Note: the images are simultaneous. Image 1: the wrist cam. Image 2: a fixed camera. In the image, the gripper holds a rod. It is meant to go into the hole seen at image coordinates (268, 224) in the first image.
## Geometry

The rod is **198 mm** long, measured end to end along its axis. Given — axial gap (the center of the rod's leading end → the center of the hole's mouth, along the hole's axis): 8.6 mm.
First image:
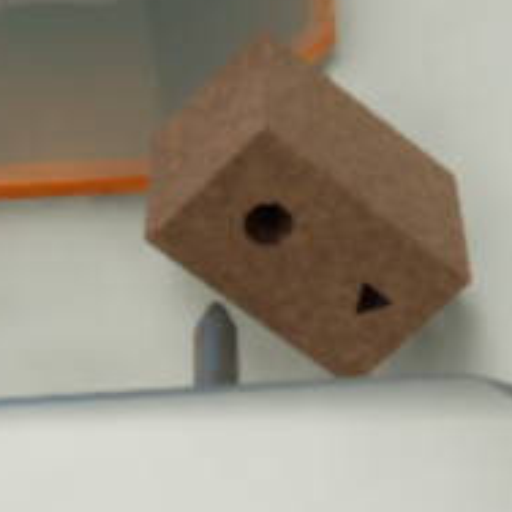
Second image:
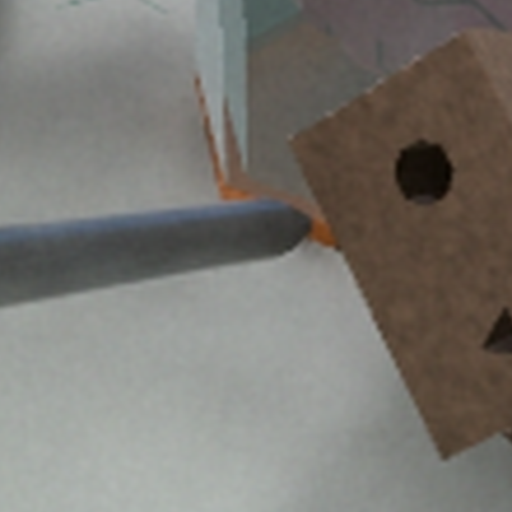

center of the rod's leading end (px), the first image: (215, 307)
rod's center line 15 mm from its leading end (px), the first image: (216, 370)
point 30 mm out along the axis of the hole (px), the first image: (271, 355)
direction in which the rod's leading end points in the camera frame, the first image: [-0.03, -0.39, 0.92]
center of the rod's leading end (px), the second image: (306, 223)
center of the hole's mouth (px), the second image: (423, 172)
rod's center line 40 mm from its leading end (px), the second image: (49, 261)
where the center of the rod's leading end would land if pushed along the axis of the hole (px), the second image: (346, 215)
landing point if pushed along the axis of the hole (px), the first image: (216, 271)
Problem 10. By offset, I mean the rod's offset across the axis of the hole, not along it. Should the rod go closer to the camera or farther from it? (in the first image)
Closer
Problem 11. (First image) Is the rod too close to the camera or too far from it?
Too far
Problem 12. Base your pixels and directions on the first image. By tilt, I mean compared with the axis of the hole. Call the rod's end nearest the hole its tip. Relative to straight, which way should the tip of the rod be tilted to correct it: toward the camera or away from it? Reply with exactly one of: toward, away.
toward
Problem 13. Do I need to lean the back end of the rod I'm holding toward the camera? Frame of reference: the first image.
No.
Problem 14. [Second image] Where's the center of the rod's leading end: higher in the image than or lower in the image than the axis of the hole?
lower
